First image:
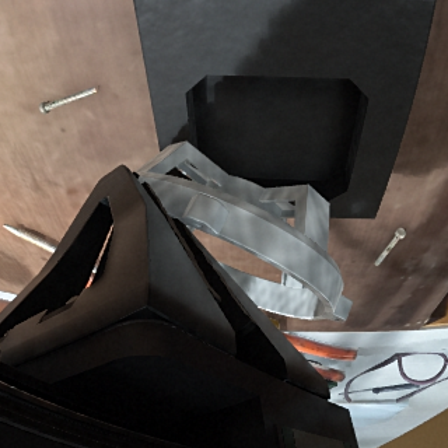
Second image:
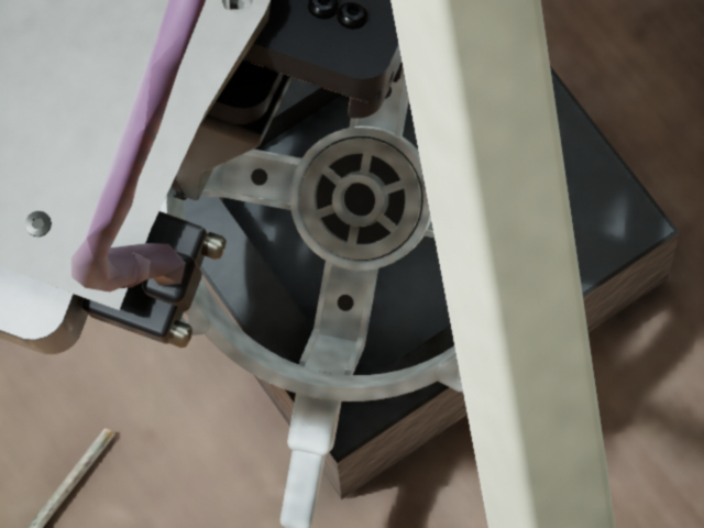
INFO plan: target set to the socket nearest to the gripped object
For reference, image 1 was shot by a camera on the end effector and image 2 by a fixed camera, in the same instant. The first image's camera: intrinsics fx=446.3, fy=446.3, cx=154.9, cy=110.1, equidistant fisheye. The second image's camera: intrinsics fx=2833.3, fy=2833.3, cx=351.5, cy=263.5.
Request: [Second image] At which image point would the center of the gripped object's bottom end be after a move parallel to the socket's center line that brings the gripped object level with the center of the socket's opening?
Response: [368, 231]
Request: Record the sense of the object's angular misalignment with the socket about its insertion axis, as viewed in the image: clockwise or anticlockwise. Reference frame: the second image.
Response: clockwise
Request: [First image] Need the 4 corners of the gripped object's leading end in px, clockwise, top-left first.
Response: [163, 131], [334, 193], [312, 250], [187, 201]
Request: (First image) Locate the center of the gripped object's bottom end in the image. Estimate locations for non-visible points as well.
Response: [247, 198]
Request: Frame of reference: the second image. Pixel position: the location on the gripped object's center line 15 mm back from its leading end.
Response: [356, 201]
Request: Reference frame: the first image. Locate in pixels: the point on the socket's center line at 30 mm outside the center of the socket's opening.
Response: [272, 206]
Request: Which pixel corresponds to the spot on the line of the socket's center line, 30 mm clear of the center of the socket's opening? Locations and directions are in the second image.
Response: [390, 155]
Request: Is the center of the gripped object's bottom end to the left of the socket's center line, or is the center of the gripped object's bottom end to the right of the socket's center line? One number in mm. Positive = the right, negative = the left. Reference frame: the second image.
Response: -6.2
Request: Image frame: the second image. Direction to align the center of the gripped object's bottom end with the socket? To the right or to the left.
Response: Right
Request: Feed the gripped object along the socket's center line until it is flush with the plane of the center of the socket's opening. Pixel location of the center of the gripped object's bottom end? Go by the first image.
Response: [251, 151]
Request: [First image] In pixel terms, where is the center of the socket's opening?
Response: [274, 146]
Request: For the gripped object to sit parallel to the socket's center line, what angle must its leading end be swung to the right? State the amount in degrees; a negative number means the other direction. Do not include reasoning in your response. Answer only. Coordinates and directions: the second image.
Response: -8
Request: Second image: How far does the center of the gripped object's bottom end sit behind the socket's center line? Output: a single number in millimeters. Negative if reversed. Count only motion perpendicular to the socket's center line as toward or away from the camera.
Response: -7.8
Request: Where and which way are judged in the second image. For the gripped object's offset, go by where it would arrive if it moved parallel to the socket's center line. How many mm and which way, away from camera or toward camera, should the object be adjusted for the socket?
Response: 7.8 mm away from the camera.
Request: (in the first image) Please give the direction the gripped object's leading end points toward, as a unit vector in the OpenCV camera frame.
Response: [0.48, -0.77, 0.43]
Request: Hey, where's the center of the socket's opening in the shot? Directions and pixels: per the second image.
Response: [392, 199]
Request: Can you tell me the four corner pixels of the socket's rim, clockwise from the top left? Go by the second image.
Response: [197, 167], [426, 19], [589, 231], [356, 388]
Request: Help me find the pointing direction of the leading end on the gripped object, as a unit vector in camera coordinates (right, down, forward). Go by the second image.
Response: [0.15, -0.10, 0.98]
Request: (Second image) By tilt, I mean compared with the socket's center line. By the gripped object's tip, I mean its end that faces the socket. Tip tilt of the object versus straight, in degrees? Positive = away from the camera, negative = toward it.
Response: +24°
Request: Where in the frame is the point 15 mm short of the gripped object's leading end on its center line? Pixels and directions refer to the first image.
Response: [230, 234]
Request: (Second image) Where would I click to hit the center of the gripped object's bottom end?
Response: [365, 196]
